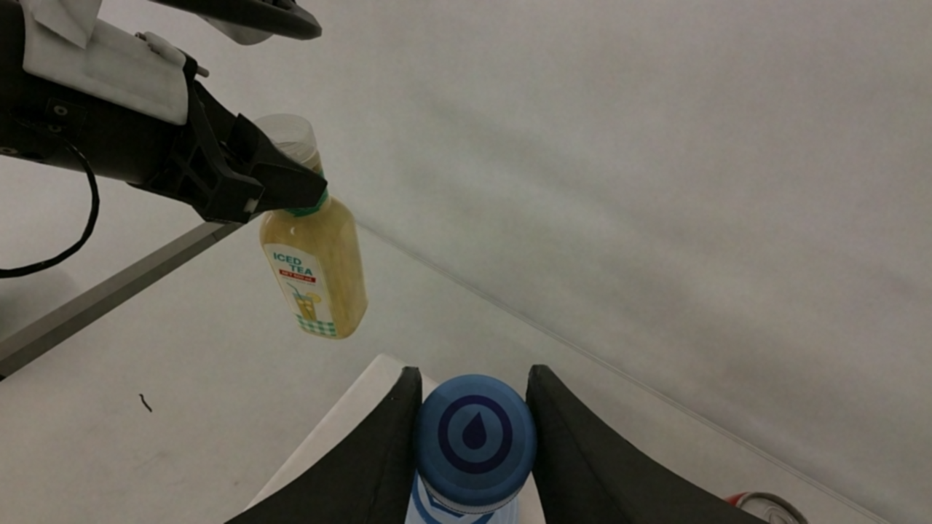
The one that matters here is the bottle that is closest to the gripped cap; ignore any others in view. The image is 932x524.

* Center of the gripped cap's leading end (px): (473, 446)
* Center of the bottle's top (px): (458, 472)
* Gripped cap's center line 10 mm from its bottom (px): (474, 435)
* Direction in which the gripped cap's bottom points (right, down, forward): [-0.02, 0.63, 0.77]

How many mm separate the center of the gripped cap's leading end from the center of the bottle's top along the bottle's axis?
Can't tell exactly from nearly end-on: probably 28 to 44 mm. A look from the side would settle it.
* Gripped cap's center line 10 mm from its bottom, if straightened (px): (475, 435)
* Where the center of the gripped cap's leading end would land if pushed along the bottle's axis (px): (466, 473)

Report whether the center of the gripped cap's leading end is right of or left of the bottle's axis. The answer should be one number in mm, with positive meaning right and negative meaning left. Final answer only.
2.9

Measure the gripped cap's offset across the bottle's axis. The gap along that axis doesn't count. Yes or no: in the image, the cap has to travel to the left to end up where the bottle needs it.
Yes

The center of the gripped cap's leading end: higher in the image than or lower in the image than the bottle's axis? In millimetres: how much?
Lower, 0.1 mm

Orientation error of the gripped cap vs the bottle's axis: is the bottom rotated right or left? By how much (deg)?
Right, 2°

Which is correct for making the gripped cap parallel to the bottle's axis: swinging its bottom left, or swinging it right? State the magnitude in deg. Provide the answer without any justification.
Left, 2°
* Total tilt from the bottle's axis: 2°
